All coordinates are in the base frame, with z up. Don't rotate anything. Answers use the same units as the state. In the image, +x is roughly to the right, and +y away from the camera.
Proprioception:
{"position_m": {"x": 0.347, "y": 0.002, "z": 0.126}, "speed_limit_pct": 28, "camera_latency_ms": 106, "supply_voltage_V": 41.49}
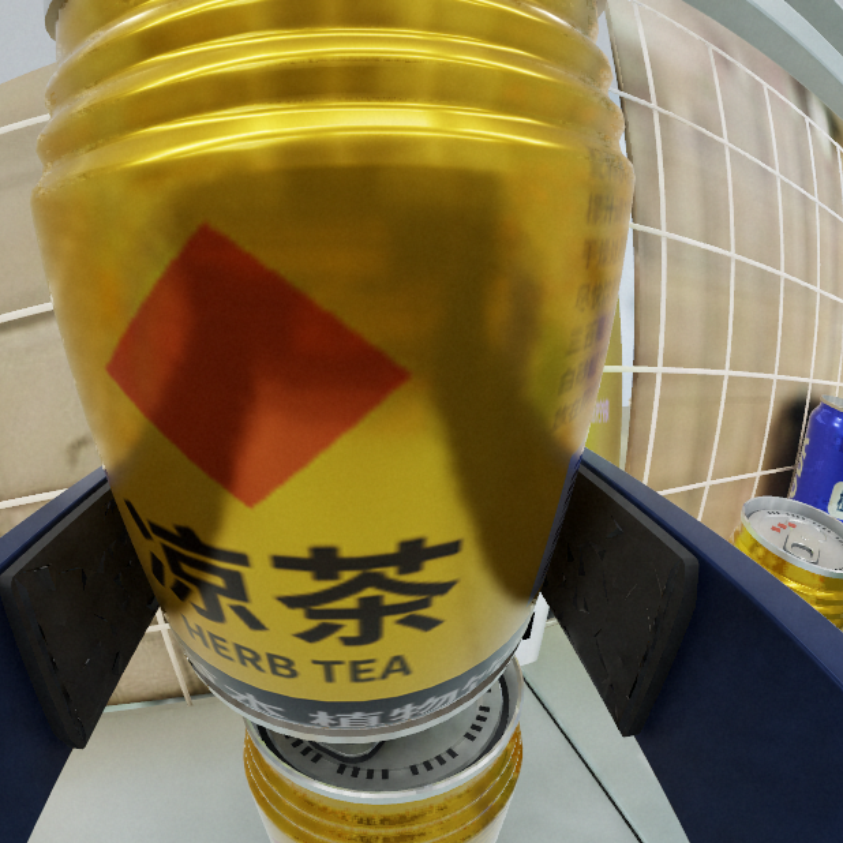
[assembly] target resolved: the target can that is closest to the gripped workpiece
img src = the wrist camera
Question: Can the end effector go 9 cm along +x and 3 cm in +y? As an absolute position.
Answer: {"x": 0.437, "y": 0.032, "z": 0.126}
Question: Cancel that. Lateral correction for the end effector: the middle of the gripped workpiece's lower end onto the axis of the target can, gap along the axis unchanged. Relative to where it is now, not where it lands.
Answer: {"x": 0.006, "y": -0.002, "z": 0.000}
